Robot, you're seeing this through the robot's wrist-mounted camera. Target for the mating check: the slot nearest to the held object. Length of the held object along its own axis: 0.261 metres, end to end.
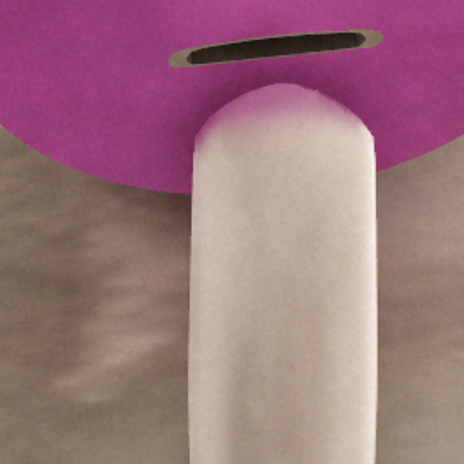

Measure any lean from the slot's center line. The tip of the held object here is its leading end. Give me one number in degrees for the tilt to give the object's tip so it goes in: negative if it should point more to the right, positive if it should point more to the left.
+7°

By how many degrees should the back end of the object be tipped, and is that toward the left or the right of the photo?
7°, toward the right.

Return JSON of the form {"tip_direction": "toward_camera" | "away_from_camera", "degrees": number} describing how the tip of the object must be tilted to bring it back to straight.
{"tip_direction": "away_from_camera", "degrees": 11}

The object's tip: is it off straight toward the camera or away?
Toward, by 11°.
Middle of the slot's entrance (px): (276, 46)
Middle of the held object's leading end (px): (282, 85)
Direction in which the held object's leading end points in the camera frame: [0.00, -0.96, 0.27]
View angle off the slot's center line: 53 deg
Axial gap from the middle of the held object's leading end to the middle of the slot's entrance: 5 mm
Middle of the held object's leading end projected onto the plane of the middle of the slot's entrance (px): (276, 45)
